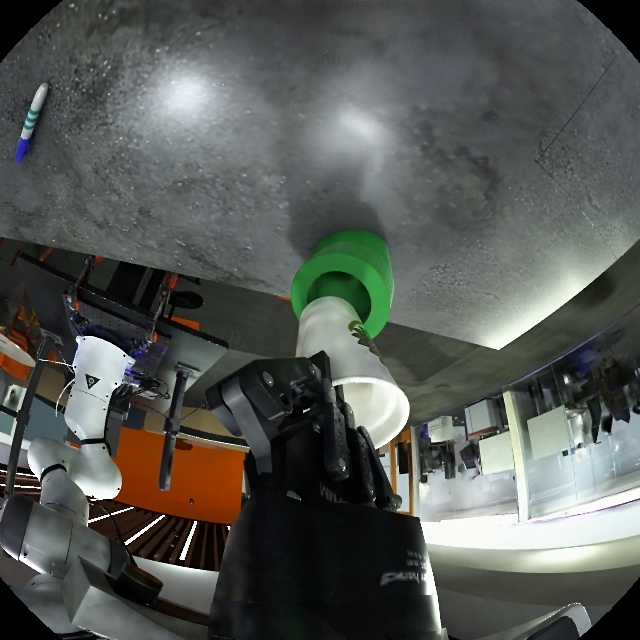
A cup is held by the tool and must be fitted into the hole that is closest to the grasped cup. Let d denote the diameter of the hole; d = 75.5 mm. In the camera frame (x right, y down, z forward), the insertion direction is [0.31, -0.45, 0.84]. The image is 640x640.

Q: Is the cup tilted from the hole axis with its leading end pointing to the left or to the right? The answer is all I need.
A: Left

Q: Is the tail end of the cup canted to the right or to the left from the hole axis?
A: Right

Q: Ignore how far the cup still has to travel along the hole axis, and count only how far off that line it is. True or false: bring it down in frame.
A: False

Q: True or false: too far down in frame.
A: True

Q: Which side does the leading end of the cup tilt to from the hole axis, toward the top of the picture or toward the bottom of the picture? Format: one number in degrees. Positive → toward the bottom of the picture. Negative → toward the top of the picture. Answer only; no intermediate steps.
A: -2

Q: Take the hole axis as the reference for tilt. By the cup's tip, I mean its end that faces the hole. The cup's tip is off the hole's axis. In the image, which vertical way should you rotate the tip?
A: Down
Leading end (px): (328, 321)
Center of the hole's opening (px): (338, 302)
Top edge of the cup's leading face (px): (328, 295)
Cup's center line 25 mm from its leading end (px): (330, 333)
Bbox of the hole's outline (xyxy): [306, 271, 371, 332]
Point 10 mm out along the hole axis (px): (335, 306)
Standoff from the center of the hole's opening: 12.1 mm
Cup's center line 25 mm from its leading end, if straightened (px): (321, 332)
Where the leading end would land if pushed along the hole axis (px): (331, 316)
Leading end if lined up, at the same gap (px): (335, 307)
